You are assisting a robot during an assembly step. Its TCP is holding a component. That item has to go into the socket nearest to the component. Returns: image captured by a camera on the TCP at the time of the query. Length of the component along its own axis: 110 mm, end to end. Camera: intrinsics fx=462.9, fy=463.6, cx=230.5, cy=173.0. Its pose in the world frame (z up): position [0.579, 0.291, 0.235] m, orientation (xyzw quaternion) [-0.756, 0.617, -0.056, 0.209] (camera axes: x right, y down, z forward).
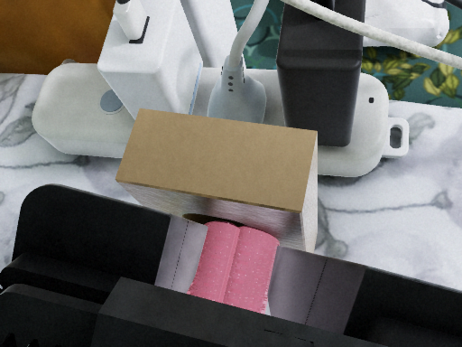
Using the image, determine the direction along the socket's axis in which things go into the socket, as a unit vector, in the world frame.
[1.00, 0.00, 0.00]

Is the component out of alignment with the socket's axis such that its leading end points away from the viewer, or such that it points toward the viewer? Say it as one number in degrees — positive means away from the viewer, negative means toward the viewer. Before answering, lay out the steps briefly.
If it were straight, the component would be seen about 77° from end-on
It's seen about 76° from end-on
Its rear end leans 77 - 76 = 1° toward the viewer, so its leading end points away from the viewer
=> 1

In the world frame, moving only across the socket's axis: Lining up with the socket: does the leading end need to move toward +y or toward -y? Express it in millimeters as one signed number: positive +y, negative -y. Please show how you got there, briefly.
Move to the right ≈ -7.9 mm, along [0.00, -0.97, -0.23]
Move away from the viewer ≈ 2.1 mm, along [0.00, 0.23, -0.97]
y: -7.9 × -0.97 + 2.1 × 0.23 = 8.1 mm
=> 8.1

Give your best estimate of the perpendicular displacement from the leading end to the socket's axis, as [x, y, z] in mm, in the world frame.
[0.0, 8.2, -0.2]

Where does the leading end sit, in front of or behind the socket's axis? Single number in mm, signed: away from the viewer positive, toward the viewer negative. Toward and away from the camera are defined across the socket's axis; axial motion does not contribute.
-2.1

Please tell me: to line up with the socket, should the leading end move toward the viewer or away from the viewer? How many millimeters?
2.1 mm away

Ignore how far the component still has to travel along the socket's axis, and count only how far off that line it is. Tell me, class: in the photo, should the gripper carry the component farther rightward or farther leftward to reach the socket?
It should carry it farther leftward.

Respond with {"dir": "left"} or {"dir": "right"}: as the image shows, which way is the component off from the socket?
{"dir": "right"}
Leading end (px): [242, 232]
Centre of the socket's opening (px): [220, 227]
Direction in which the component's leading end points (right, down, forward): [0.24, -0.90, 0.36]
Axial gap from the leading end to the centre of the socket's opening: 0.5 mm
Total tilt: 1°
